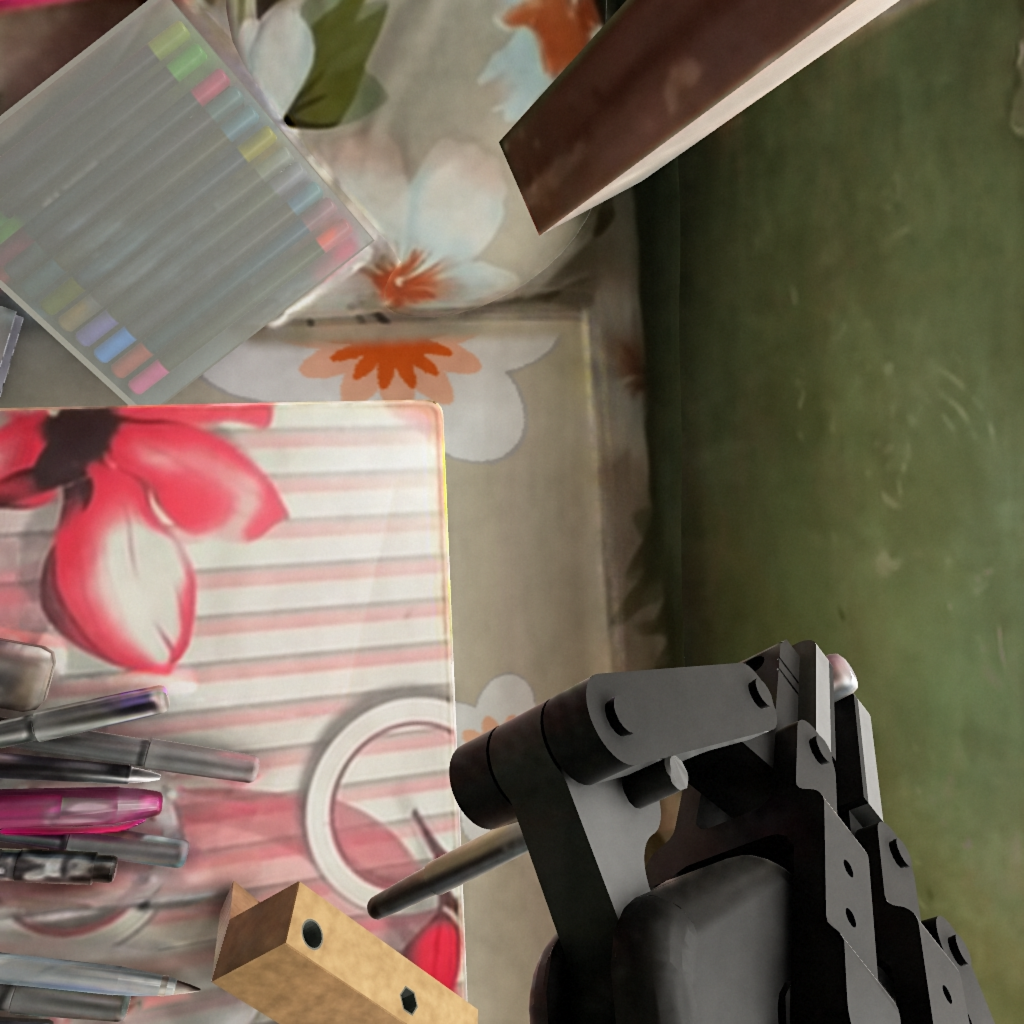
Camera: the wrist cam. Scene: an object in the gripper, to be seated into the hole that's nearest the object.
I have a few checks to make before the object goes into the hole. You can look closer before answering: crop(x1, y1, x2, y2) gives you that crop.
crop(280, 840, 460, 1020)
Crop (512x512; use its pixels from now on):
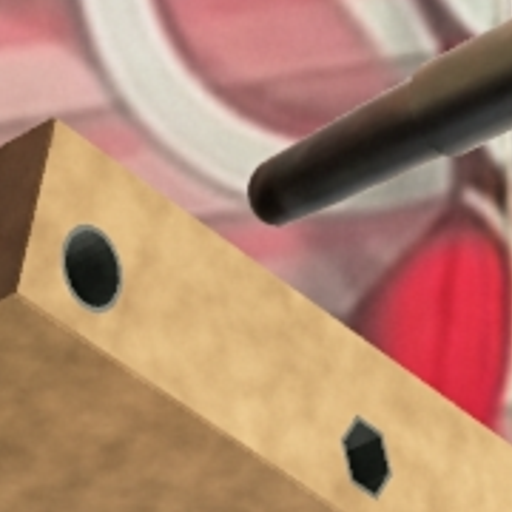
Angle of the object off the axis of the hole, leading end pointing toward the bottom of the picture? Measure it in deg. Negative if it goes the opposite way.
-1
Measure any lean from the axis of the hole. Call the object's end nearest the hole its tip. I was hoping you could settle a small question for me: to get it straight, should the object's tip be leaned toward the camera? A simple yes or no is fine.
Yes
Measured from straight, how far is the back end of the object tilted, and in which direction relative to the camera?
7°, toward the camera
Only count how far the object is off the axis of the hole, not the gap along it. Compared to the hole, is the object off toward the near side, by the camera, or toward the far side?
Toward the near side, 2.7 mm.
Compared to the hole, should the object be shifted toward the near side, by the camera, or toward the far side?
Toward the far side, 2.7 mm.
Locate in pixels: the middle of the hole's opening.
(92, 268)
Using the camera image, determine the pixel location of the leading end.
(265, 198)
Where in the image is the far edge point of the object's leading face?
(285, 187)
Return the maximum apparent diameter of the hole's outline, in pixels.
78 px
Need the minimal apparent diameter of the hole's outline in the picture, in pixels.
50 px
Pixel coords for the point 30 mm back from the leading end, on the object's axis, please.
(472, 94)
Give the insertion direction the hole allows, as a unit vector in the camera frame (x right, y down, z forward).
[-0.80, 0.53, 0.30]
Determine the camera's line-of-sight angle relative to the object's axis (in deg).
47 degrees
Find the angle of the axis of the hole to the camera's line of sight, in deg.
49 degrees
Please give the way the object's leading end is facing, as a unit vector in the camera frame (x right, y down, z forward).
[-0.75, 0.53, 0.40]
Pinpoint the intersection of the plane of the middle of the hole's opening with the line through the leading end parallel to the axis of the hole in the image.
(83, 293)
